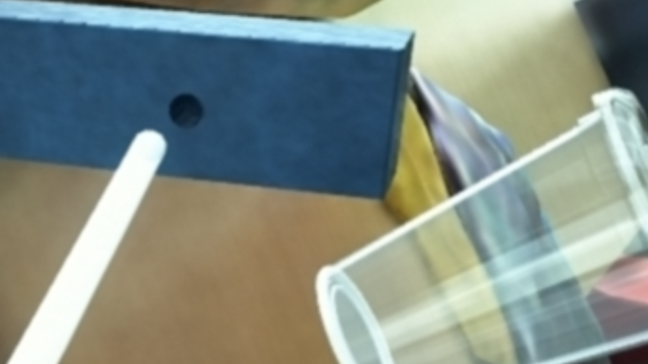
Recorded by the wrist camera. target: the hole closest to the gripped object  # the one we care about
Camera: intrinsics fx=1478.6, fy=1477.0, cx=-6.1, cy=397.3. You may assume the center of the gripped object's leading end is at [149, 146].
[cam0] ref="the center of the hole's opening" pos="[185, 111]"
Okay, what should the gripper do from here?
Swing the gripped object's back end 3.1° to the left and 8.6° toward the top of the picture, pivoting on its leading end. Then guide it straight in.

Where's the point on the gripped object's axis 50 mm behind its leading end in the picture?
[82, 271]

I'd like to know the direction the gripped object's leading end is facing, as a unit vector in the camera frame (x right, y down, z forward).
[0.28, -0.51, 0.81]

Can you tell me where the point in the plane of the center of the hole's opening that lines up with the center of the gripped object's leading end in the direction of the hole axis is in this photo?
[186, 113]
